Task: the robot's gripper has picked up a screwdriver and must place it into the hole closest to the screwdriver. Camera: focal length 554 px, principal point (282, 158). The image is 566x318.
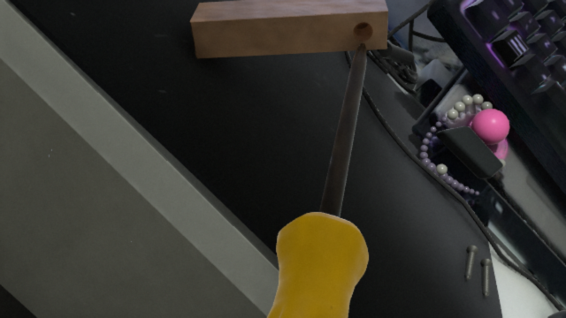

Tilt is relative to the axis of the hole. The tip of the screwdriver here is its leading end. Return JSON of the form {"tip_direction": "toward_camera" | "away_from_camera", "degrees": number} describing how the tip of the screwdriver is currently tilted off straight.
{"tip_direction": "toward_camera", "degrees": 4}
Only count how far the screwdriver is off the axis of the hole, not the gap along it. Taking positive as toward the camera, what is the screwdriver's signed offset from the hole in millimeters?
-5 mm
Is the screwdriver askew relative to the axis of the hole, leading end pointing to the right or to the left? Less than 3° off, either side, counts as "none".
right
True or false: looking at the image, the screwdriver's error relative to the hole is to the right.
False
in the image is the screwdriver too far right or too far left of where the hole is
too far left
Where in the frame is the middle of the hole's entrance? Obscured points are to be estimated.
(362, 31)
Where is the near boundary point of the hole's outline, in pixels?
(361, 22)
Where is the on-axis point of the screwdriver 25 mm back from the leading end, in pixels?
(356, 75)
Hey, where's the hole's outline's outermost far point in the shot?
(364, 41)
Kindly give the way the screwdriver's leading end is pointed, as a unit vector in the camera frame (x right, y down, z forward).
[0.20, -0.64, 0.74]
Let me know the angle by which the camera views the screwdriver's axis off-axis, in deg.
29
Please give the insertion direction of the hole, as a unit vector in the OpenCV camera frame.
[0.05, -0.57, 0.82]
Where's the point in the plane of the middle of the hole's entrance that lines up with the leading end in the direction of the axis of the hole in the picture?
(362, 43)
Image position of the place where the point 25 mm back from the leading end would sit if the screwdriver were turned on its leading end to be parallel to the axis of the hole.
(367, 69)
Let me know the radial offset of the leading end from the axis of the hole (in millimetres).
5
